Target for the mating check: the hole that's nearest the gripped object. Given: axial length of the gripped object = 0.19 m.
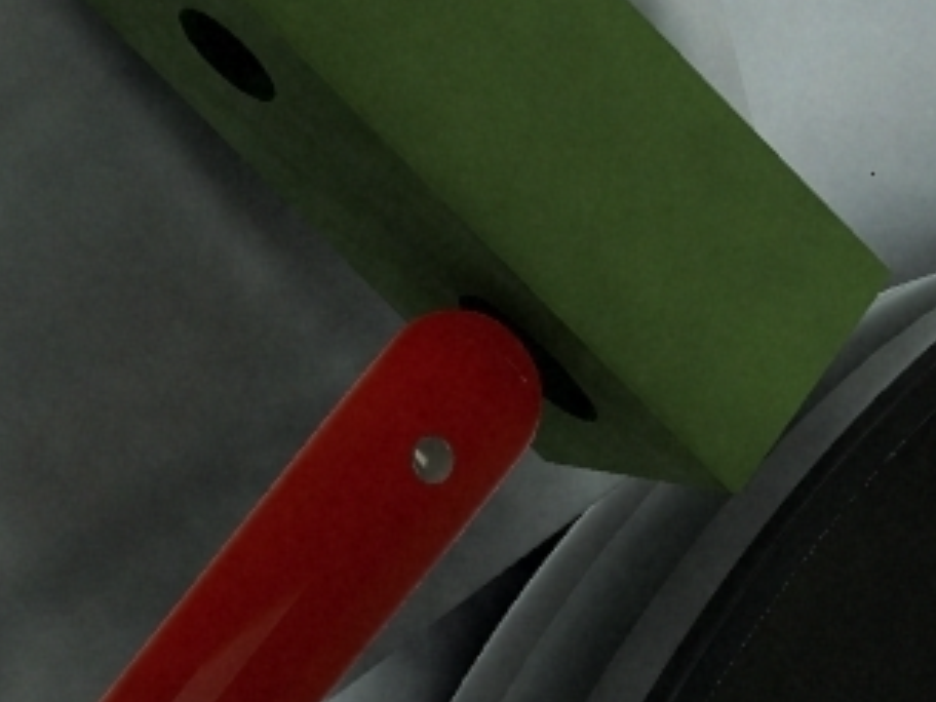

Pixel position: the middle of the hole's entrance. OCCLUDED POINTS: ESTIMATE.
[526, 358]
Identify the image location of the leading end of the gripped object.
[508, 334]
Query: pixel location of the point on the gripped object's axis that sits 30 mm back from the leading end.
[323, 560]
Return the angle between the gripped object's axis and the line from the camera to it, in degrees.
72.4°
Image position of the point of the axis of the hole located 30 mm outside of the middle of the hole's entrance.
[348, 584]
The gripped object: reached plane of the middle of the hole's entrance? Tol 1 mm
Yes
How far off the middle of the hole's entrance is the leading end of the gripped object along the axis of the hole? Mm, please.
0 mm
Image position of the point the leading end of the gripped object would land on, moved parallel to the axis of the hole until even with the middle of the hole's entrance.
[510, 331]
